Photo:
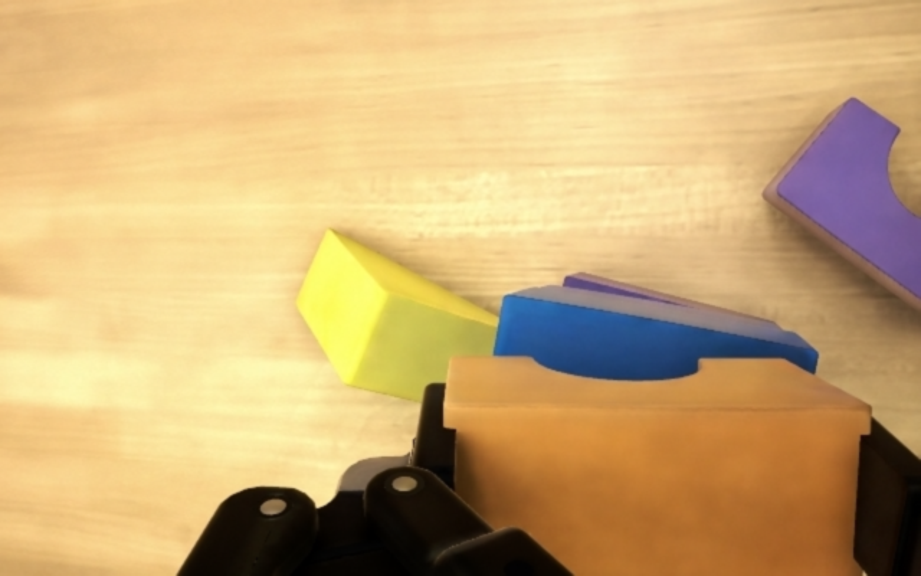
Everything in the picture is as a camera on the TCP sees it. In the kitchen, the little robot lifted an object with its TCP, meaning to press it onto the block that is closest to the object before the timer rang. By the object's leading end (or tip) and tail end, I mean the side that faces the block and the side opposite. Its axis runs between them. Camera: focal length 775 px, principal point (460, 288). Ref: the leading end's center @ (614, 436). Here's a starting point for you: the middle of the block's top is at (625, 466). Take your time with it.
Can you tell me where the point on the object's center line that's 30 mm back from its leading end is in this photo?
(643, 489)
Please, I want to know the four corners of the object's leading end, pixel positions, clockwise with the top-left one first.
(450, 355), (784, 357), (774, 515), (449, 512)
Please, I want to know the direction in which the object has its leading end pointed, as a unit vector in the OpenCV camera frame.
[0.01, -0.14, 0.99]
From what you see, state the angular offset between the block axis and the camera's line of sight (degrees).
16°
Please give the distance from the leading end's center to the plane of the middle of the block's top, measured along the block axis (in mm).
17 mm
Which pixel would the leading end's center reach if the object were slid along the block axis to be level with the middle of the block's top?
(619, 420)
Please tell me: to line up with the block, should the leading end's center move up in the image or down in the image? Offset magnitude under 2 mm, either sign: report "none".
down
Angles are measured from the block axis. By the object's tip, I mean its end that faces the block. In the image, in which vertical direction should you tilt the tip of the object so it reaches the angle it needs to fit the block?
Down
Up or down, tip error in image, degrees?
Up 5°
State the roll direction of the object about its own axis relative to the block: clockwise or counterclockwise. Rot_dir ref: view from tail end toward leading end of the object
counterclockwise
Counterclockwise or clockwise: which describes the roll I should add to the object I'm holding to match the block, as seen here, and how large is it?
Clockwise, 8°.
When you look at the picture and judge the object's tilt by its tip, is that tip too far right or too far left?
The tip is too far left.
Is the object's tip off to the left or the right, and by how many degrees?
The left, 15°
